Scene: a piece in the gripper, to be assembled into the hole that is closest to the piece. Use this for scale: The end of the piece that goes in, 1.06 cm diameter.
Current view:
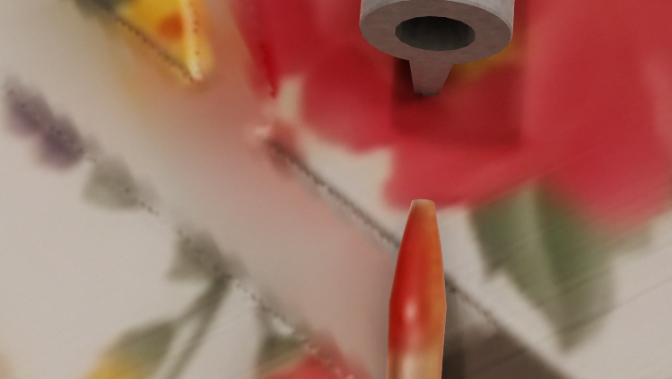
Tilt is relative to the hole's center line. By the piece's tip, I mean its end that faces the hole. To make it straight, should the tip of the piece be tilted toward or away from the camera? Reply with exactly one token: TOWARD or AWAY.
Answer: TOWARD
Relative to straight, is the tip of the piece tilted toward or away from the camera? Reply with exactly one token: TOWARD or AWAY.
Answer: AWAY
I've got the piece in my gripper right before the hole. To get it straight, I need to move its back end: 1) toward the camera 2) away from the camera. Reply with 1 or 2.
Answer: 2
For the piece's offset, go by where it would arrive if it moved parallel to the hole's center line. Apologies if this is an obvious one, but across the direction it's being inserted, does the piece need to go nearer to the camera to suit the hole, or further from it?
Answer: nearer
